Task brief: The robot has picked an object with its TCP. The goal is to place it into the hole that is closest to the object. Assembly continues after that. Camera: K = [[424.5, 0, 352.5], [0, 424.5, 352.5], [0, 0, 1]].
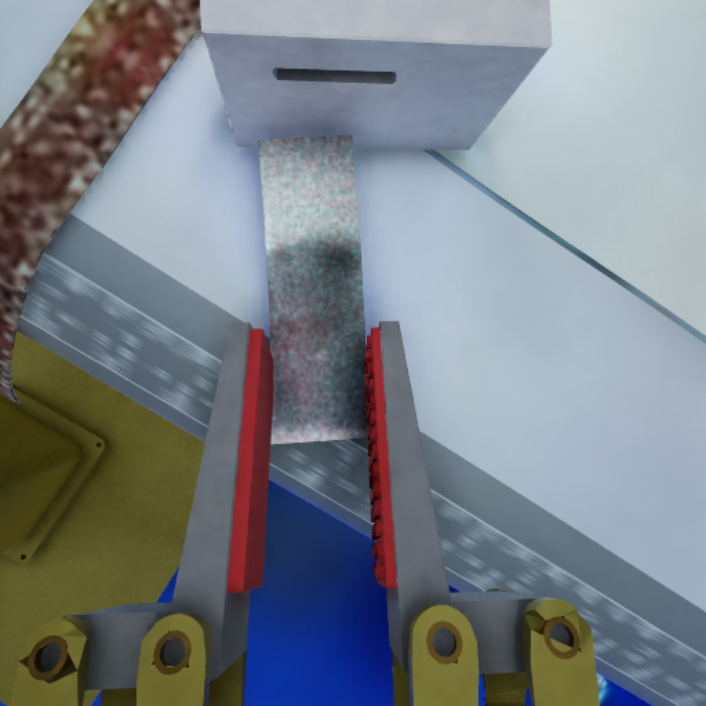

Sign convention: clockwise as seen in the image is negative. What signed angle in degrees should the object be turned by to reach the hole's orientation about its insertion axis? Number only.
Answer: -6
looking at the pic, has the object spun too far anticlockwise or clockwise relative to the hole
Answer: anticlockwise
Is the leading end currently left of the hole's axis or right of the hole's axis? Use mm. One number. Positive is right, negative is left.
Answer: -8.5
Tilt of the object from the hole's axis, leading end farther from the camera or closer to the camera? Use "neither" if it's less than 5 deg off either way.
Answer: neither
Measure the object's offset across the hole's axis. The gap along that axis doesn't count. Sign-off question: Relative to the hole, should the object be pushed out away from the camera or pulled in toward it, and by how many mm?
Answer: In toward the camera, 21.0 mm
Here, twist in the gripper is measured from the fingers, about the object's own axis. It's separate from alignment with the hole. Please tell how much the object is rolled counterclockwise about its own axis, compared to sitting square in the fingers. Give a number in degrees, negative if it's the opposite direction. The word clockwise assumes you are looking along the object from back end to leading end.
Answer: 1
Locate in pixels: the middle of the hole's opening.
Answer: (335, 76)
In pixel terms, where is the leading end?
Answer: (305, 137)
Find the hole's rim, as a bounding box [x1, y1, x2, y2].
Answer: [272, 68, 396, 83]
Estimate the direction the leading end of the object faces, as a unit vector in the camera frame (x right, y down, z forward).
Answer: [-0.05, -1.00, 0.02]
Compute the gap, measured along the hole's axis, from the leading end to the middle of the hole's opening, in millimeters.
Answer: 2.9
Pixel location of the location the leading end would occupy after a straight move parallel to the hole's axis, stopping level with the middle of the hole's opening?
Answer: (304, 127)
